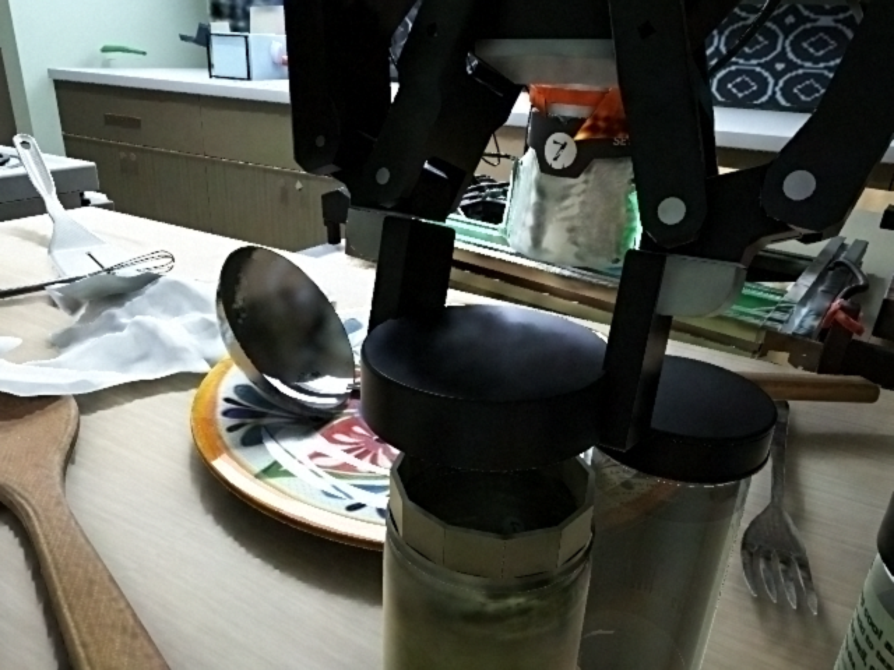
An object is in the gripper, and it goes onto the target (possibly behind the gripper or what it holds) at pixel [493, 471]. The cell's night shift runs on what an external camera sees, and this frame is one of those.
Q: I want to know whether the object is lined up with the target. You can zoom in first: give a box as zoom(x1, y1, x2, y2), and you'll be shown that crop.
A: zoom(280, 280, 670, 670)
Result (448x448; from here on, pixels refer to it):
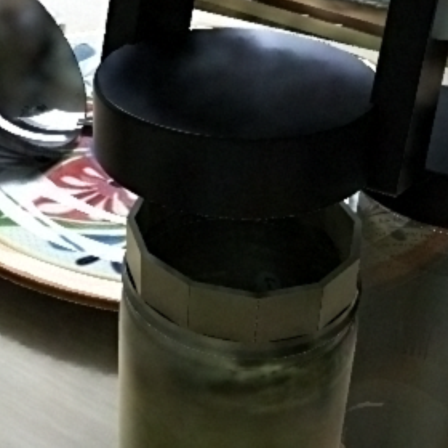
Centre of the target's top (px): (245, 219)
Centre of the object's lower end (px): (235, 141)
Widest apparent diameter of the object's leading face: 285 px
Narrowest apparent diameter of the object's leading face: 134 px
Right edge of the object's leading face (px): (378, 150)
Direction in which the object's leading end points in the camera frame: [-0.02, 0.93, 0.37]
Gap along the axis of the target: 1.74 cm
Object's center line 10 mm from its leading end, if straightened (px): (238, 91)
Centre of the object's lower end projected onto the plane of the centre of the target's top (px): (229, 222)
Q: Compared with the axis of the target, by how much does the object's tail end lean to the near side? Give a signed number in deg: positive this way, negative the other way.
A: -1.2
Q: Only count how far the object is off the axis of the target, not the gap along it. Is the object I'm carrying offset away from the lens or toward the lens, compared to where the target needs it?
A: It's offset toward the lens.
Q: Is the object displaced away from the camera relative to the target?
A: No
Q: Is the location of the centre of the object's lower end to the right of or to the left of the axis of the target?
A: Left
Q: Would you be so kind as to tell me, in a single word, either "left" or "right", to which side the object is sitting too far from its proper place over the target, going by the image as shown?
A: left
